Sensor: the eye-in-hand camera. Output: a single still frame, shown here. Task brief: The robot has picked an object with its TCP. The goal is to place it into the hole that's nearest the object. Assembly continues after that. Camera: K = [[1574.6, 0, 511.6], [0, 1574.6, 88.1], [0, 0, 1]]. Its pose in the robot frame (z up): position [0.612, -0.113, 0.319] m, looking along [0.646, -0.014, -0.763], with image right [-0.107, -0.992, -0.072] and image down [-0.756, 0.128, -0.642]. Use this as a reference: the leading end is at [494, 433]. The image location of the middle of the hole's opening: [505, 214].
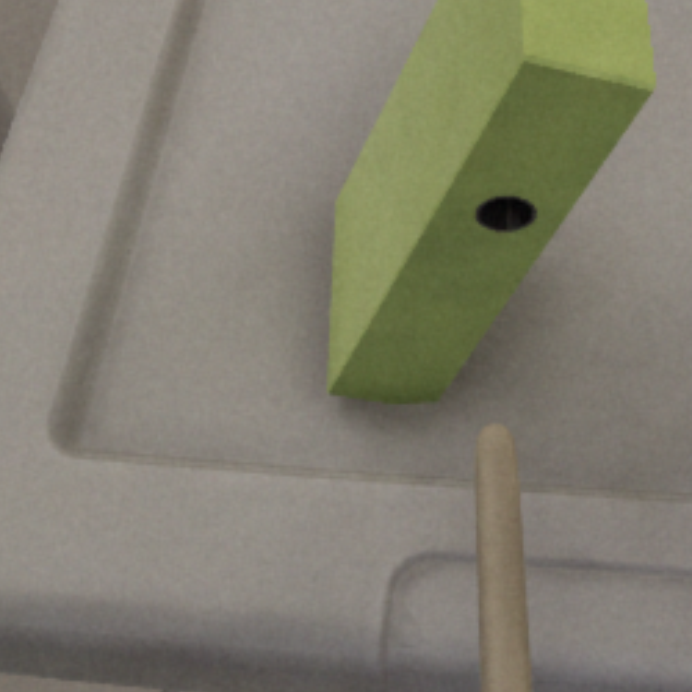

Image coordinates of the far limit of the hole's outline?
[506, 229]
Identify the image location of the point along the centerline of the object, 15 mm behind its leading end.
[500, 556]
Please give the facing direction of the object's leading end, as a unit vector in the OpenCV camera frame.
[-0.04, -0.62, 0.78]
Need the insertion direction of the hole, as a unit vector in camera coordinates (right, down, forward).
[-0.03, -0.76, 0.65]
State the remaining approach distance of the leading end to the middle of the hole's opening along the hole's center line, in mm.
28 mm
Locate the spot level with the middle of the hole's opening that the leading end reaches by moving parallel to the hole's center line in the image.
[488, 214]
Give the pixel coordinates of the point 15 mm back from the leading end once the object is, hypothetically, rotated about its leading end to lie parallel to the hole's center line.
[498, 571]
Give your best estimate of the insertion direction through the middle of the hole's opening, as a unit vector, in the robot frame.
[1.00, -0.07, 0.00]
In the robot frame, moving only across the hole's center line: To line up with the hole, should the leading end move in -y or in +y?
-y
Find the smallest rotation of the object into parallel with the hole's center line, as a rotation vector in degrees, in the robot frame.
[-1, -11, -1]
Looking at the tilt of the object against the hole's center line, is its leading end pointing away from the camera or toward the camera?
Away
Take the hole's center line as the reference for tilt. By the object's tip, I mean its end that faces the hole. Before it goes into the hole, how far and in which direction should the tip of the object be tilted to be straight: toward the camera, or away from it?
11.4° toward the camera
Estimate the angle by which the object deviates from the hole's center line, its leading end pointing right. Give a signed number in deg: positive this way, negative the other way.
-0.8
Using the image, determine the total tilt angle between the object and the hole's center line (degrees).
11.4°
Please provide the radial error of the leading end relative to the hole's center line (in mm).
2 mm
